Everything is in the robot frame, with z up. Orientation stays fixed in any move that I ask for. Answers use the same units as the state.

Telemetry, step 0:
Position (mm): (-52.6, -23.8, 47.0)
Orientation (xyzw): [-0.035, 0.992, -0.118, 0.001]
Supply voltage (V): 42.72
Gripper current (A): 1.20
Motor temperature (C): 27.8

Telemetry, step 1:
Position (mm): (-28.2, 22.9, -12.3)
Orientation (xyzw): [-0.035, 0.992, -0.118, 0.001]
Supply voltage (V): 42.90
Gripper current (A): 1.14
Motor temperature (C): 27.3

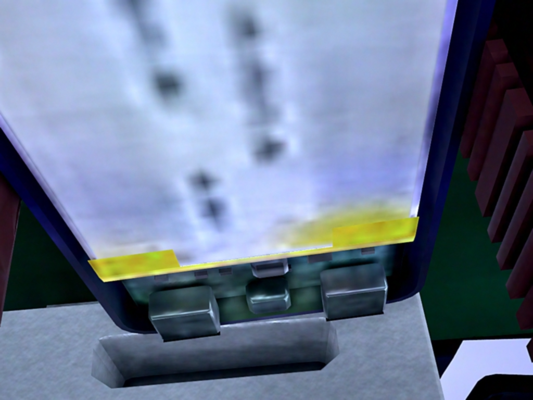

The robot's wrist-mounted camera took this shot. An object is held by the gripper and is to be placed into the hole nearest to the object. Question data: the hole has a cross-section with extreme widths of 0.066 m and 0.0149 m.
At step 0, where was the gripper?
(-52.6, -23.8, 47.0)
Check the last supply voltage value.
42.90 V
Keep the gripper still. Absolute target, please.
(-28.2, 22.9, -12.3)
